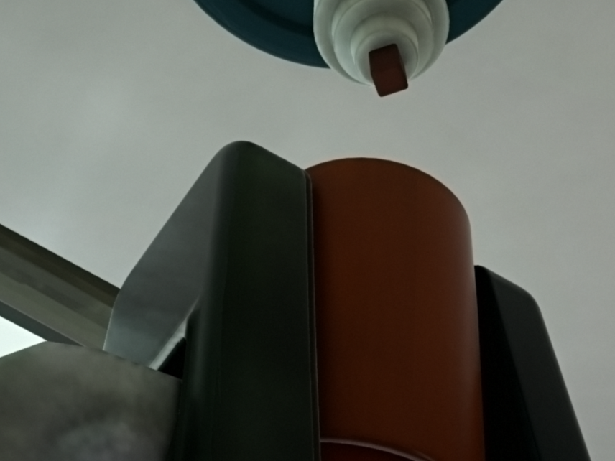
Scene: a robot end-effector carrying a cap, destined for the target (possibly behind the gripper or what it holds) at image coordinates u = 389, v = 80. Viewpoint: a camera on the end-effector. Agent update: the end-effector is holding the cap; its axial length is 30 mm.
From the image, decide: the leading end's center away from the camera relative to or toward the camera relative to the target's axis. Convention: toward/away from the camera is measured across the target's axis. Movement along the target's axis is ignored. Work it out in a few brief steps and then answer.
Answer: Leading end at (367, 229), target at (389, 80)
Gap along the axis ≈ 26.8 mm
Pushed straight on, it lands at (358, 100)
Its miss has a component of 15.5 px away from the camera
Scale that way ≈ 7.9 px/mm
Offset = 15.5 / 7.9 = 2.0 mm
Answer: Away
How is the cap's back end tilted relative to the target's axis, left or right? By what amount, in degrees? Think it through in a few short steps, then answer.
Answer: Leading end at (367, 229)
20 mm back along its center line: (348, 434)
If it were straight, that would be at (379, 388)
The difference has a component of 38.0 px left
At about 14.05 px/mm, that's 38.0 / 14.05 = 2.7 mm
Its back end leans asin(2.7 / 20) = 8° that way, so its leading end points right
Answer: Left, 8°
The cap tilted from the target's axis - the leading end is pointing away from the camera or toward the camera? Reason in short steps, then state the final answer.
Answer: If it were straight, the cap would be seen about 34° from end-on
It's seen about 48° from end-on
Its back end leans 48 - 34 = 14° away from the camera, so its leading end points toward the camera
Answer: Toward
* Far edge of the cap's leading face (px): (379, 293)
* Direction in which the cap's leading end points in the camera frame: [0.12, -0.65, 0.75]
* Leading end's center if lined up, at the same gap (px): (409, 206)
